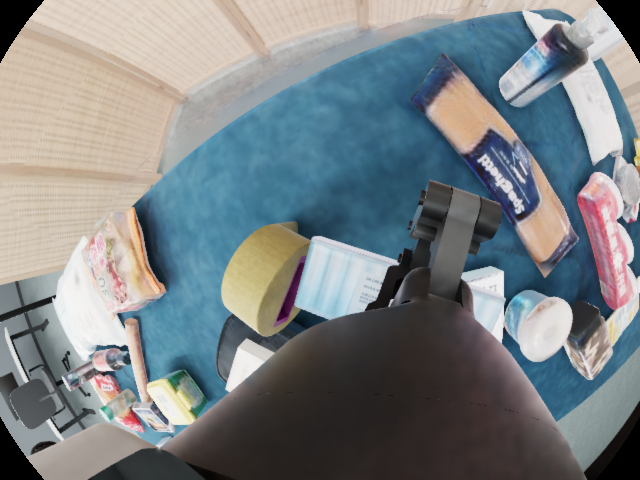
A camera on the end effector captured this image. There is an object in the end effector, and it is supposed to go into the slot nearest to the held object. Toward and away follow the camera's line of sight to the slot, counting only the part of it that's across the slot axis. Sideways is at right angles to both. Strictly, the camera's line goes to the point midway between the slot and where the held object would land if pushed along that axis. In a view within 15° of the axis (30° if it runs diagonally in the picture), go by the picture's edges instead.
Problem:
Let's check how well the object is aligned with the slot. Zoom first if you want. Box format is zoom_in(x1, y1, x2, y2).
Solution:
zoom_in(230, 130, 580, 480)
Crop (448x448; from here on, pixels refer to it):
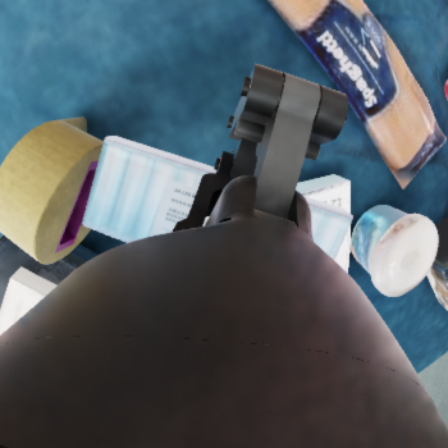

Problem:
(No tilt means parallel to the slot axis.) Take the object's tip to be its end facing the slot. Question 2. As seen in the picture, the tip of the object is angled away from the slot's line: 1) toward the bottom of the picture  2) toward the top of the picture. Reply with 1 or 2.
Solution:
1

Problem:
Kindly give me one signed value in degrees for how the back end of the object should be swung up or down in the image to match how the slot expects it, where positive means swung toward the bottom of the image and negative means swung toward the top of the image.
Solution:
+9°

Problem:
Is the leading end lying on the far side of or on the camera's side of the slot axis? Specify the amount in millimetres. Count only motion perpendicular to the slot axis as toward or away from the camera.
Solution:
Hard to tell from this view: somewhere between 40 mm to the camera's side and 29 mm to the camera's side. A closer look or another angle would help.

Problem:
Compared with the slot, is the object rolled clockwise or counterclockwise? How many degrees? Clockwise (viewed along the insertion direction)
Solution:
counterclockwise, 1°

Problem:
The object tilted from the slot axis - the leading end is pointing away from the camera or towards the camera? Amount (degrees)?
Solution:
towards, 3°

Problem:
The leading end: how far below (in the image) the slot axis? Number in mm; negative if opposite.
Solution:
-20

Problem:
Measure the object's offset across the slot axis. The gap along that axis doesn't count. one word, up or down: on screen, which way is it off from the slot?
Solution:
up
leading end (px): (96, 179)
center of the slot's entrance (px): (81, 207)
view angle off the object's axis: 73°
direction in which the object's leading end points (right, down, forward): [-0.91, -0.30, 0.28]
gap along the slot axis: 13 mm
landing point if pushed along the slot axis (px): (79, 170)
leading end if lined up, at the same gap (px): (96, 216)
